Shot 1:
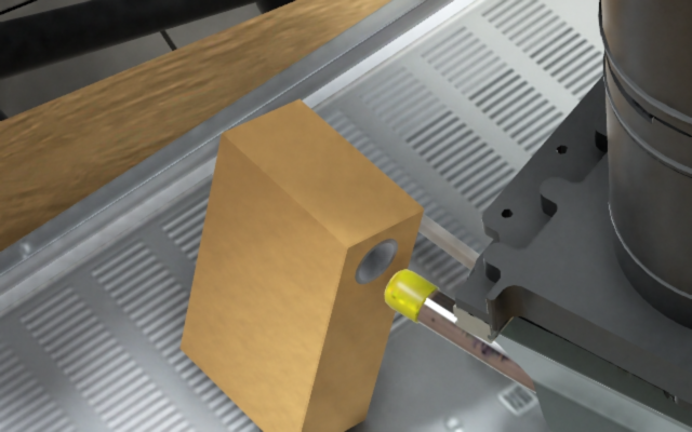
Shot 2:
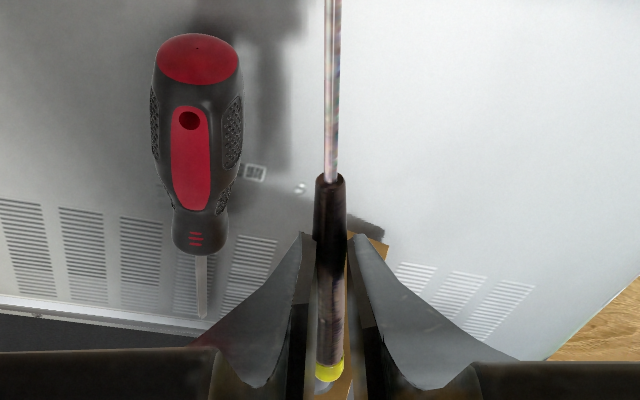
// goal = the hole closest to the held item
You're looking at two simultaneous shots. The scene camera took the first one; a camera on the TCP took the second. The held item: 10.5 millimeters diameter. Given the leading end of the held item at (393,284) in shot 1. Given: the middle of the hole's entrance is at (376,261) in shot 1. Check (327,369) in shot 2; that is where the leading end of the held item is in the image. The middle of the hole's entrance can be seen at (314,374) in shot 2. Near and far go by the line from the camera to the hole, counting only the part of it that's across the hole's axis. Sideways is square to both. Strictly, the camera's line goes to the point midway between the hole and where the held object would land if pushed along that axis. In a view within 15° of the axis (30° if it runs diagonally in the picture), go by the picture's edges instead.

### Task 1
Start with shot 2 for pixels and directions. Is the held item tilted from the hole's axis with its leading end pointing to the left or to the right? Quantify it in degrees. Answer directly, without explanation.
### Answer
Right, 12°
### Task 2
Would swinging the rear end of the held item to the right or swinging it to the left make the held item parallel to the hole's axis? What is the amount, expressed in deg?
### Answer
Right, 12°
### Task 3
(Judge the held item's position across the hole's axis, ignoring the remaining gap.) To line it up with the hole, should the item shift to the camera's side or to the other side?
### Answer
the other side
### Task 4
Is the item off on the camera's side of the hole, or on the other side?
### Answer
the camera's side
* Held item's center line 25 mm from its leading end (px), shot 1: (476,335)
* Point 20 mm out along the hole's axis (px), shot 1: (430,310)
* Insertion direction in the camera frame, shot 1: [-0.66, -0.59, 0.46]
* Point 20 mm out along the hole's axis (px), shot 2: (327,346)
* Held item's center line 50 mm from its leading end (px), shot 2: (329,278)
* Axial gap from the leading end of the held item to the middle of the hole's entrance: 9.1 mm
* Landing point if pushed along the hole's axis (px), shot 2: (322,381)
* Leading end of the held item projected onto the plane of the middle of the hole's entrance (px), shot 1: (368,261)
